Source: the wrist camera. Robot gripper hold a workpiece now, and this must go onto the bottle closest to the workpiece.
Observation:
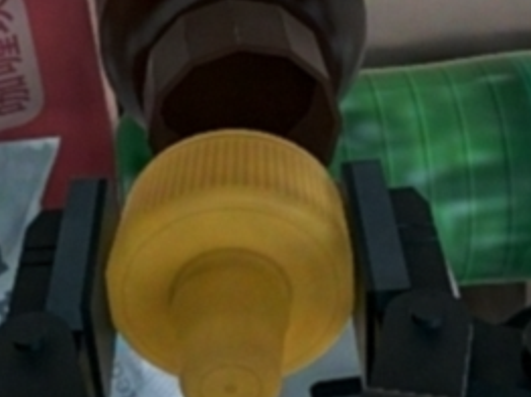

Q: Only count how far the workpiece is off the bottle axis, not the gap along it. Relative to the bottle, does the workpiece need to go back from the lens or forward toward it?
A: Forward toward the lens, 11 mm.

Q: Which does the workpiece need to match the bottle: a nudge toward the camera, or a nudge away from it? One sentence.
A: It needs a nudge toward the camera.

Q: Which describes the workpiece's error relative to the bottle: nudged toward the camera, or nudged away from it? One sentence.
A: It's nudged away from the camera.

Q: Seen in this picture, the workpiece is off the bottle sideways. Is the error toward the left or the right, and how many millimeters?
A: Toward the left, 5 mm

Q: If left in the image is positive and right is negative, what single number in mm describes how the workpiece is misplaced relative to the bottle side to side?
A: +5 mm

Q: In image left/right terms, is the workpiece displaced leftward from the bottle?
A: Yes

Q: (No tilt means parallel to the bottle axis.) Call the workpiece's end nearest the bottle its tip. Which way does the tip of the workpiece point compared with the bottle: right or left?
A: Right
